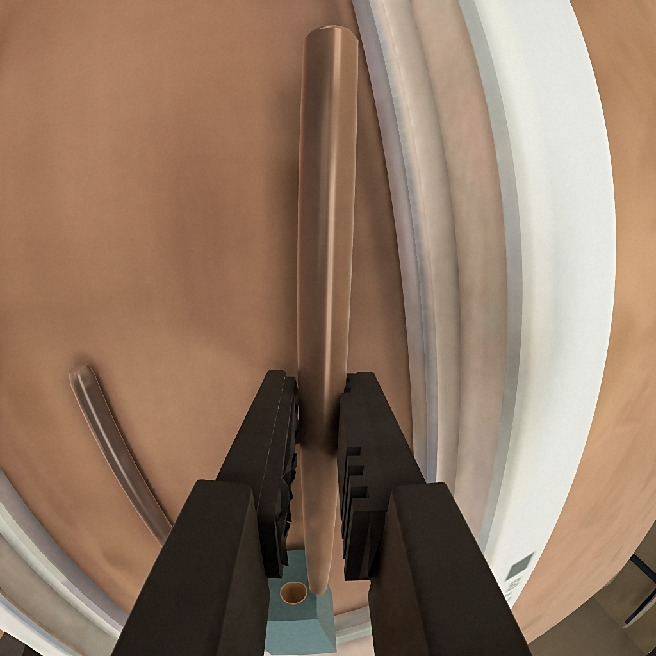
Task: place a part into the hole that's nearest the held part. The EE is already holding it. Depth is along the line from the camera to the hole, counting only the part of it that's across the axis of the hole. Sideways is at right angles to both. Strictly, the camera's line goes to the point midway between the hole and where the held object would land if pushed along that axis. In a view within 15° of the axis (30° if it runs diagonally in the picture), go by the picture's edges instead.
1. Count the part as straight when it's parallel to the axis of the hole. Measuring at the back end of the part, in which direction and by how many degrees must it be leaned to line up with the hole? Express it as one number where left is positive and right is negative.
+10°
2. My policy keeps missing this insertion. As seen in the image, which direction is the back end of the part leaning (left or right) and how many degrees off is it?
Right, 10 degrees
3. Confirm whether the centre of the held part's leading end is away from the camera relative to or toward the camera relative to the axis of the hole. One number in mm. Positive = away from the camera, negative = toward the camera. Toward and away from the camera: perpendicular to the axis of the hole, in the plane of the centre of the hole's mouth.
-4.4
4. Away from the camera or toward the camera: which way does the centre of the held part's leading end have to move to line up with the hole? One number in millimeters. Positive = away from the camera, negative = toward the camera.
4.4
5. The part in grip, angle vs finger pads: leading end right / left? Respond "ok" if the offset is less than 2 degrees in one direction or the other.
ok
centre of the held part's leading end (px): [318, 589]
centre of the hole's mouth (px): [293, 592]
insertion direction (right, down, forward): [0.16, 0.93, 0.32]
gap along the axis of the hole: 3.0 mm
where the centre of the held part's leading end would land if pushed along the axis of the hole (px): [319, 593]
